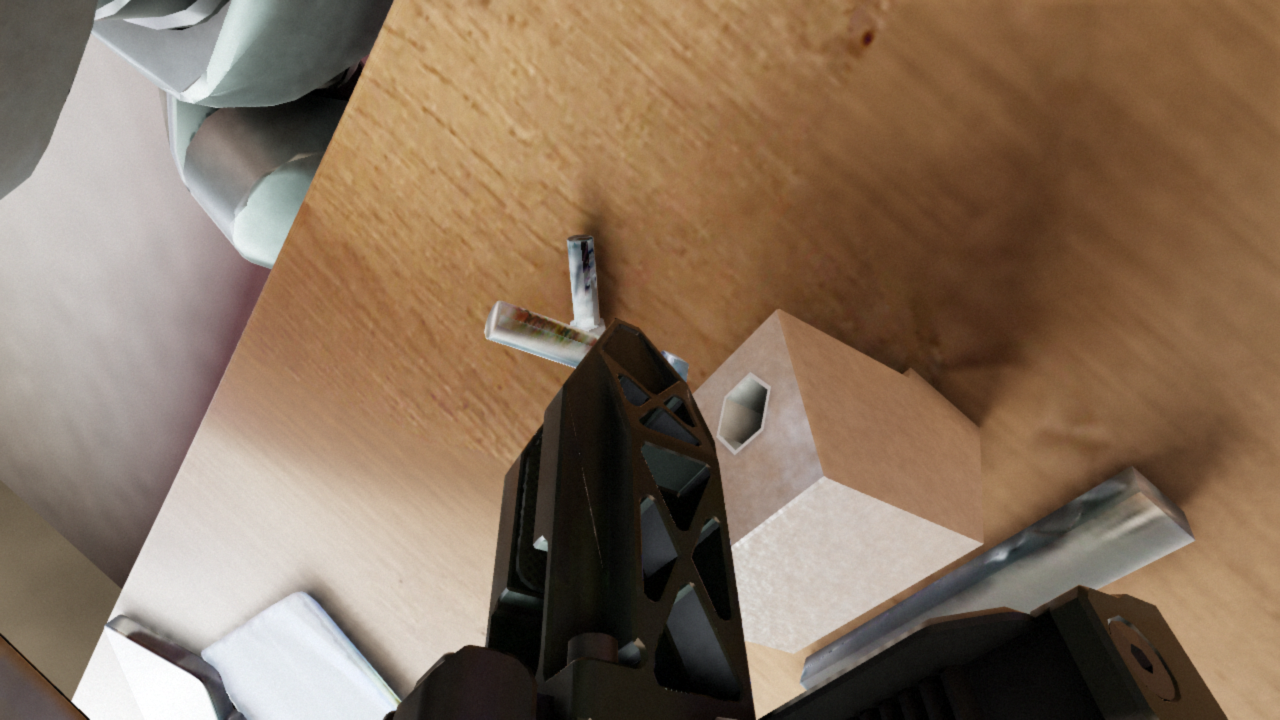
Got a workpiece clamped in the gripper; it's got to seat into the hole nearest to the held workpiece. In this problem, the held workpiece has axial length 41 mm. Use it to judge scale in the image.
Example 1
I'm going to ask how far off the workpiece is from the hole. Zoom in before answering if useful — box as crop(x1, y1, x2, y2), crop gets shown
crop(410, 150, 830, 570)
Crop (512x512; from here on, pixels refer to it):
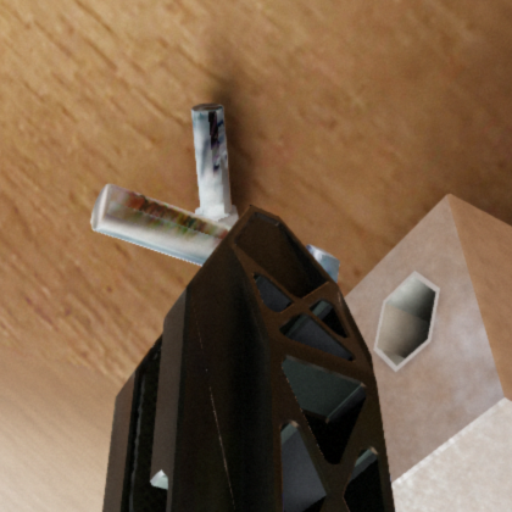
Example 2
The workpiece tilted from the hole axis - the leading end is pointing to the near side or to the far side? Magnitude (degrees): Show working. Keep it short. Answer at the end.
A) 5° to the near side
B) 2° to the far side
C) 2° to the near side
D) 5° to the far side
Leading end at [321, 282]
30 mm back along its center line: [165, 228]
If it were straight, that would be at [165, 213]
The difference has a component of 4.4 px to the near side
At about 1.77 px/mm, that's 4.4 / 1.77 = 2.5 mm
Its back end leans asin(2.5 / 30) = 5° that way, so its leading end points to the far side
=> D
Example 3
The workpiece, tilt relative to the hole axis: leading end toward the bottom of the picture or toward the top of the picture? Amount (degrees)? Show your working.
Leading end at [321, 282]
30 mm back along its center line: [165, 228]
If it were straight, that would be at [165, 213]
The difference has a component of 13.5 px toward the bottom of the picture
At about 6.42 px/mm, that's 13.5 / 6.42 = 2.1 mm
Its back end leans asin(2.1 / 30) = 4° that way, so its leading end points toward the top of the picture
=> 4° up
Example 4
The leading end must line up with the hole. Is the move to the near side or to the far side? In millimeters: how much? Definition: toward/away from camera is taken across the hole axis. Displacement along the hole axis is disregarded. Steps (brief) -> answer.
Leading end at [321, 282], hole at [405, 320]
Gap along the axis ≈ 19.8 mm
Pushed straight in, it lands at [411, 322]
Its miss has a component of 5.9 px to the near side
Scale that way ≈ 3.07 px/mm
Offset = 5.9 / 3.07 = 1.9 mm
=> 1.9 mm to the far side
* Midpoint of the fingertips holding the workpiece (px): [250, 244]
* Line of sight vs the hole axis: 57°
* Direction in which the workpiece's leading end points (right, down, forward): [0.83, 0.29, 0.48]
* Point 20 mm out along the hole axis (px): [315, 280]
